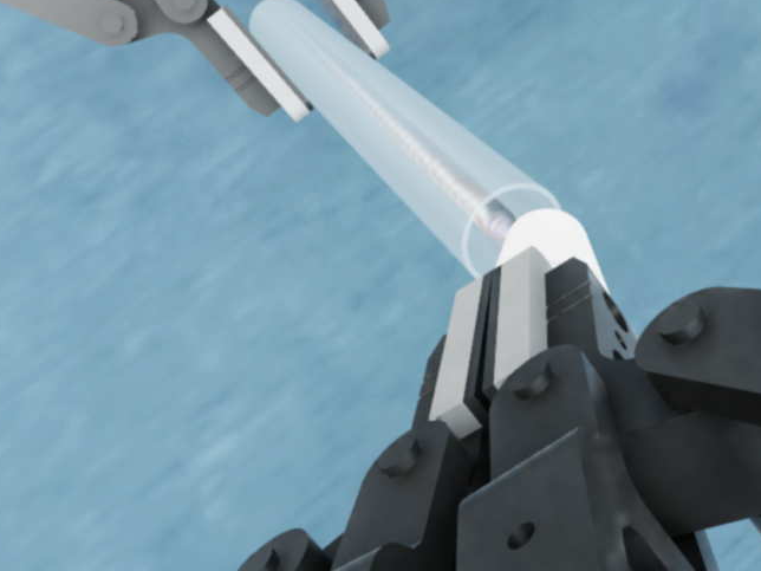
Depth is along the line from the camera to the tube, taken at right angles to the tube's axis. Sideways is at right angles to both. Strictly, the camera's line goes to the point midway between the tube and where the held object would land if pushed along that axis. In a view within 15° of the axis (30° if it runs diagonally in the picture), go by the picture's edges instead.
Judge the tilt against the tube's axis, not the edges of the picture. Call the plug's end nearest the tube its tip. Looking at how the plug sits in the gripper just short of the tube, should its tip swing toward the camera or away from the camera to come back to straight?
Its tip should swing 19° toward the camera.
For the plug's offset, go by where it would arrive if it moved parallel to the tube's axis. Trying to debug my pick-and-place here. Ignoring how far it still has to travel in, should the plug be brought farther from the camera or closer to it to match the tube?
Closer
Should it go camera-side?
Yes.
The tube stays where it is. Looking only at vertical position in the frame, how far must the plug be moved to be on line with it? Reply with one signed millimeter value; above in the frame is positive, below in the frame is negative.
-2.6 mm
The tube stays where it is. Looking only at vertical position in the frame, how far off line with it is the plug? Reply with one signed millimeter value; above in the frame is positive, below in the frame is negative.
+2.6 mm
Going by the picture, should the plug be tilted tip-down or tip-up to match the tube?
tip-down
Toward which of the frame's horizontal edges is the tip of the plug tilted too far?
Toward the top edge
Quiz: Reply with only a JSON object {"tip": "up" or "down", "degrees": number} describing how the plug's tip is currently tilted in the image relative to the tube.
{"tip": "up", "degrees": 20}
